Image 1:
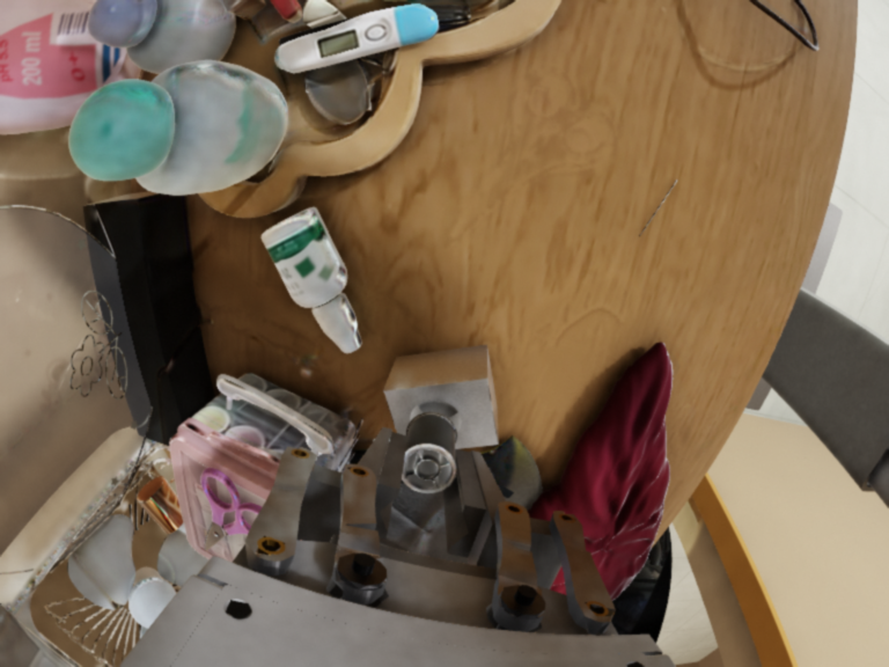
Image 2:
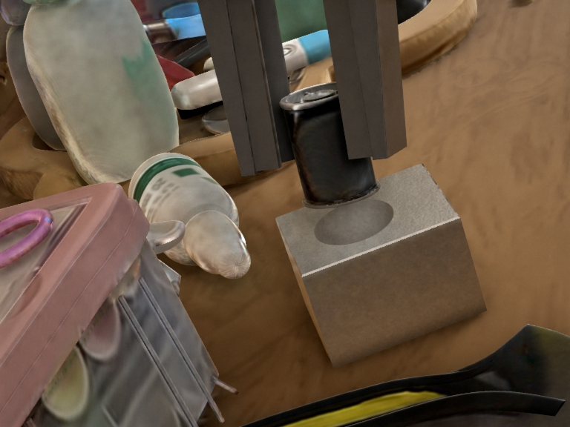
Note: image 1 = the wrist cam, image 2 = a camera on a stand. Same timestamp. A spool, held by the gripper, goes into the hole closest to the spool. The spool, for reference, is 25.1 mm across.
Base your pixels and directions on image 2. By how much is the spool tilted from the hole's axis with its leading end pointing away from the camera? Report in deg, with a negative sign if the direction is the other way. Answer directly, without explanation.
-12
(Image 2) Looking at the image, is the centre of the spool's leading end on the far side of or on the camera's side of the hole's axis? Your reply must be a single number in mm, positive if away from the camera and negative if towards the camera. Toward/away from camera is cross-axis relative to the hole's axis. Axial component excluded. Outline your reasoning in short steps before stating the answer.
Image 2: leading end at (341, 194), hole at (353, 221)
Image 1: leading end at (431, 434), hole at (435, 421)
Let g be the gap along the axis, d the offset away from image 2's camera, and s the offset to the right in image 2
s ≈ -0.9 mm
In image 2 it looks 9.3 mm out along the axis: 0.88 g + 0.48 d = 9.3
In image 1 it looks 7.0 mm out along the axis: 0.6 g - 0.77 d - 0.2 s = 7.0
Solving: g = 10.8 mm, d = -0.4 mm
Answer: -0.4
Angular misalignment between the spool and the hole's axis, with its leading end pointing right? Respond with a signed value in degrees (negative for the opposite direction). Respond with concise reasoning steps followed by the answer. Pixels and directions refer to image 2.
Leading end at (341, 194)
30 mm back along its center line: (320, 103)
If it were straight, that would be at (314, 111)
The difference has a component of 7.7 px right
At about 3.26 px/mm, that's 7.7 / 3.26 = 2.4 mm
Its back end leans asin(2.4 / 30) = 5° that way, so its leading end points left
Answer: -5
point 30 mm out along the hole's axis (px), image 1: (428, 460)
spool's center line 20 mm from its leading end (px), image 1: (429, 454)
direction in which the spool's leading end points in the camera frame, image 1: [0.02, -0.22, 0.98]
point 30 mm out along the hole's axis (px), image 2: (327, 140)
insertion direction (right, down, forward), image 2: [0.29, 0.84, 0.47]
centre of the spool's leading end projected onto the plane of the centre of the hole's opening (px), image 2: (351, 223)
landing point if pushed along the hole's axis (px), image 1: (433, 421)
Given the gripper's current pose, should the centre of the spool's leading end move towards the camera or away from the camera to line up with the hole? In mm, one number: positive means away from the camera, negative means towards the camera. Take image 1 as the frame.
-0.6
